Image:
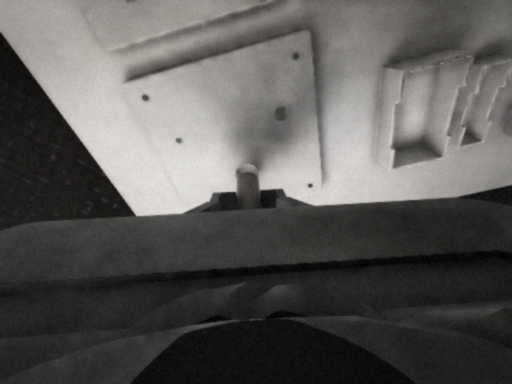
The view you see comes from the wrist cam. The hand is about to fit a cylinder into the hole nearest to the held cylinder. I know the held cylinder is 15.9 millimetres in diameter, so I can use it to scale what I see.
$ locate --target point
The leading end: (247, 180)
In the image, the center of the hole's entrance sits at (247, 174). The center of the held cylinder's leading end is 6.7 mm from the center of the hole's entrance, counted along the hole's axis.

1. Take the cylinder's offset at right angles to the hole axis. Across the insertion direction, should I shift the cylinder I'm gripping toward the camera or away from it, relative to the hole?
I should shift it toward the camera.
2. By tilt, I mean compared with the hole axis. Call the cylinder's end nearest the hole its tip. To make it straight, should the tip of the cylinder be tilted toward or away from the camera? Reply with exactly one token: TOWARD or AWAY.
AWAY
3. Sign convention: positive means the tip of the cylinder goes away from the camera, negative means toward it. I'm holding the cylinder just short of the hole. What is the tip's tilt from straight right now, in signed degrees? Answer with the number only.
-2
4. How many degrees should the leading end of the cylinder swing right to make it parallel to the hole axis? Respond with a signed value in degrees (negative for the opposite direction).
-1
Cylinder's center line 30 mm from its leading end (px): (249, 208)
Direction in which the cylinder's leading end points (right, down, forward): [-0.06, -0.60, 0.80]
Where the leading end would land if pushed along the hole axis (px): (247, 176)
